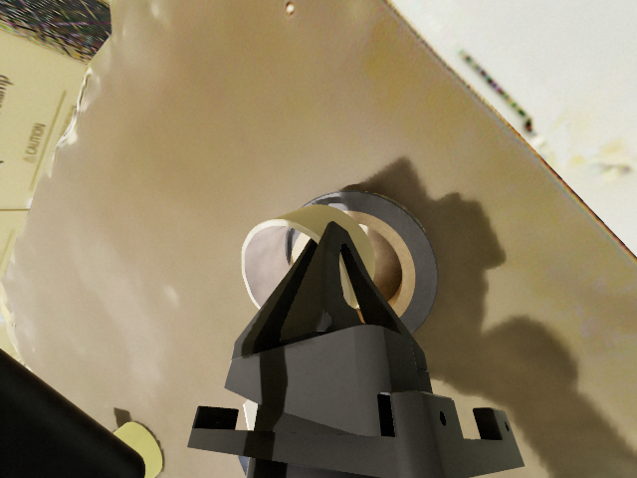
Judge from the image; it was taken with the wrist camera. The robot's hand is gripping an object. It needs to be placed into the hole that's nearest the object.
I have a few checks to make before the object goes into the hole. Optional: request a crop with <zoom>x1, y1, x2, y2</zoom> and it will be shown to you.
<zoom>190, 130, 420, 360</zoom>
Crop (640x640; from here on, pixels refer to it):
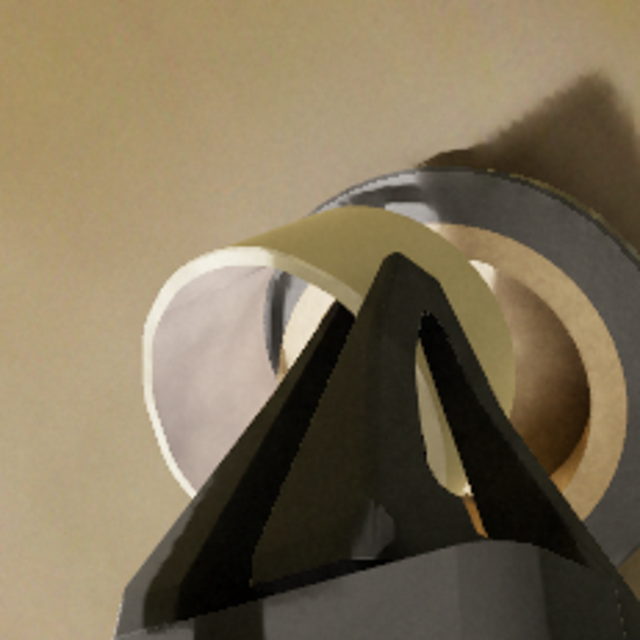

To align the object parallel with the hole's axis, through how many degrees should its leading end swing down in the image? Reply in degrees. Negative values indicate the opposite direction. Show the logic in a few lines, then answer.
Leading end at [372, 352]
10 mm back along its center line: [354, 365]
If it were straight, that would be at [360, 360]
The difference has a component of 5.8 px down in the image
At about 3.56 px/mm, that's 5.8 / 3.56 = 1.6 mm
Its back end leans asin(1.6 / 10) = 9° that way, so its leading end points up in the image
So: 9

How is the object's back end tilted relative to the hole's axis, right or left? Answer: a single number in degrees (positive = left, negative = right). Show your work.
Leading end at [372, 352]
10 mm back along its center line: [354, 365]
If it were straight, that would be at [360, 360]
The difference has a component of 6.1 px left
At about 3.46 px/mm, that's 6.1 / 3.46 = 1.8 mm
Its back end leans asin(1.8 / 10) = 10° that way, so its leading end points right
So: 10

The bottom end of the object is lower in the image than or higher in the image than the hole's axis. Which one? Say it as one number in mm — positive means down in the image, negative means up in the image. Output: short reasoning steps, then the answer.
Leading end at [372, 352], hole at [437, 401]
Gap along the axis ≈ 14.2 mm
Pushed straight in, it lands at [387, 341]
Its miss has a component of 54.8 px up in the image
Scale that way ≈ 3.2 px/mm
Offset = 54.8 / 3.2 = 17.1 mm
So: -17.1

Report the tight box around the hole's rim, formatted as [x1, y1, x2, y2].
[303, 255, 591, 538]

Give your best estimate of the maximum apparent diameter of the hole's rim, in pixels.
298

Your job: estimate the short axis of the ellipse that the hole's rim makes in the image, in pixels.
271

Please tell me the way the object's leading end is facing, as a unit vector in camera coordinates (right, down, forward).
[0.50, -0.30, 0.81]

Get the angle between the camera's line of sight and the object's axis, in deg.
37
